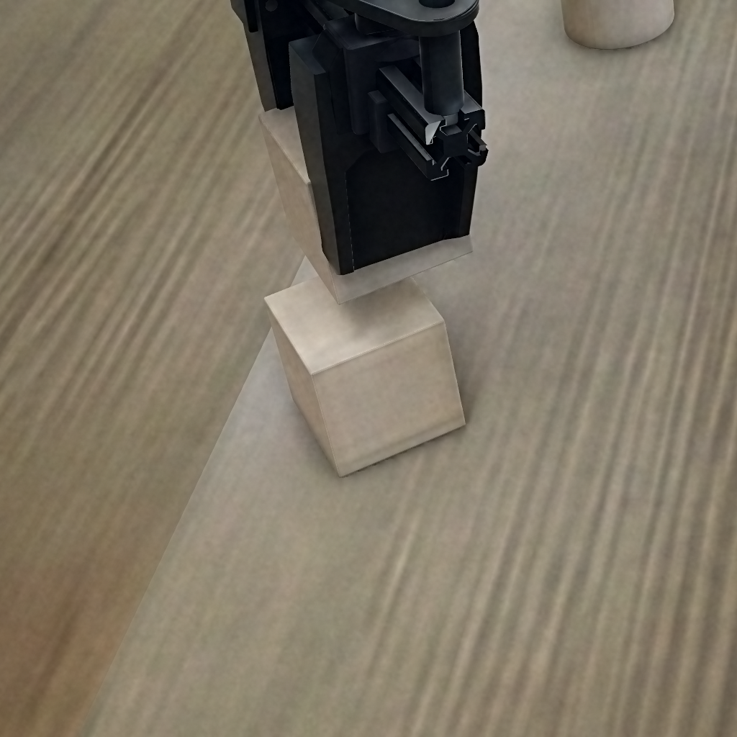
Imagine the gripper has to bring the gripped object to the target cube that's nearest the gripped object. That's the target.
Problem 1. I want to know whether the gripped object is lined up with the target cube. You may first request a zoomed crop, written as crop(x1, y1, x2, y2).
crop(160, 80, 580, 500)
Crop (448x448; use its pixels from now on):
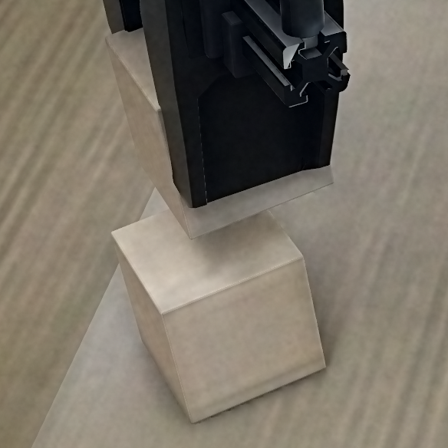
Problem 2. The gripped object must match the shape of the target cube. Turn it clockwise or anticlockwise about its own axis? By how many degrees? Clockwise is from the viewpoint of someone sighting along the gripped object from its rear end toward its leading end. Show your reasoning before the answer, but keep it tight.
Across its leading end, its midline runs from x=163, y=201 to x=304, y=145
Matched to the target cube, that would run from x=164, y=201 to x=304, y=145
So it's rolled about 1° clockwise
So: 1° anticlockwise
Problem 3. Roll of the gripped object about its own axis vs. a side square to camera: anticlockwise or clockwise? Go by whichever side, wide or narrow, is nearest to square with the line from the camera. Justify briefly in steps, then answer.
Across its leading end, its midline runs from x=163, y=201 to x=304, y=145
Square to the camera, that would run from x=159, y=191 to x=310, y=155
So it's rolled about 14° anticlockwise
So: Anticlockwise
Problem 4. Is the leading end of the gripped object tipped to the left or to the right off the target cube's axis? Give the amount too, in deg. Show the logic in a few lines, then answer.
Leading end at x=234, y=173
10 mm back along its center line: x=224, y=129
If it were straight, that would be at x=224, y=129
The difference has a component of 0.4 px to the left
At about 5.52 px/mm, that's 0.4 / 5.52 = 0.1 mm
Its rear end leans asin(0.1 / 10) = 1° that way, so its leading end points to the right
So: 1° right
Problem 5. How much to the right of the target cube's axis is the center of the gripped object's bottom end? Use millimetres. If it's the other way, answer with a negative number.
+8.5
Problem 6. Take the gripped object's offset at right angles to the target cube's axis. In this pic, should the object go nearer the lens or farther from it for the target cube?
Nearer
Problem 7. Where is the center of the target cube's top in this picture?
x=204, y=242
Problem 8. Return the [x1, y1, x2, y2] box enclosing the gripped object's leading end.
[139, 110, 335, 241]
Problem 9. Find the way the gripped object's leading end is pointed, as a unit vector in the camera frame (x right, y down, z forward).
[0.19, 0.75, 0.63]
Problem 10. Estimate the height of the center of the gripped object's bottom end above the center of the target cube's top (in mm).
11.1
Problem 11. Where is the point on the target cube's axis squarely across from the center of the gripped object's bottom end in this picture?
x=192, y=196
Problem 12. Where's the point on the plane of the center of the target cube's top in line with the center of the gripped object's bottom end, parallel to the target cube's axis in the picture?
x=245, y=220
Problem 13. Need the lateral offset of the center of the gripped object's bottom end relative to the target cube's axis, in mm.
9.4
